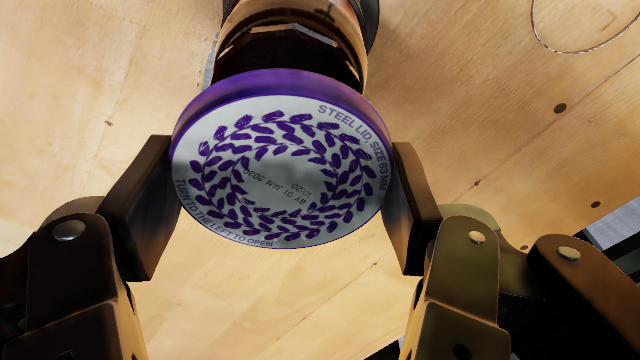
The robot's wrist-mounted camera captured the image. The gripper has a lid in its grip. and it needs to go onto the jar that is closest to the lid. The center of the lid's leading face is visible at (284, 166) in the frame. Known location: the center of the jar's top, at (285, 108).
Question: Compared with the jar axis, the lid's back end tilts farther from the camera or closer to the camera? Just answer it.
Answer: Farther
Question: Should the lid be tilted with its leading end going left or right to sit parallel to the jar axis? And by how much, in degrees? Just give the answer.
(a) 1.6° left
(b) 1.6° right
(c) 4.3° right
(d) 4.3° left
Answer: c
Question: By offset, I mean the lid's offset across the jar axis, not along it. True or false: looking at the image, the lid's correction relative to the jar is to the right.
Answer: False
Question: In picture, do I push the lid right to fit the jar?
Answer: No
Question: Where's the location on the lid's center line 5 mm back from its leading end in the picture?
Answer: (284, 178)
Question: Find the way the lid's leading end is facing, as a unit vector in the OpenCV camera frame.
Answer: [-0.05, -0.71, 0.70]
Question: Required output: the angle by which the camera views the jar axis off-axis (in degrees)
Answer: 27.6
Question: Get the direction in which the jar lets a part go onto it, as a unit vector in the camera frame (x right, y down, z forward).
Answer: [0.00, -0.62, 0.78]
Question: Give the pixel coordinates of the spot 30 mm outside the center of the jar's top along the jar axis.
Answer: (278, 151)
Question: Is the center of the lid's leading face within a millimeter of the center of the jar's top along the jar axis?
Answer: No
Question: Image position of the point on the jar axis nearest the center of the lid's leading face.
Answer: (276, 164)
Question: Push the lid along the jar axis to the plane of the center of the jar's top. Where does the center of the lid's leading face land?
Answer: (292, 110)
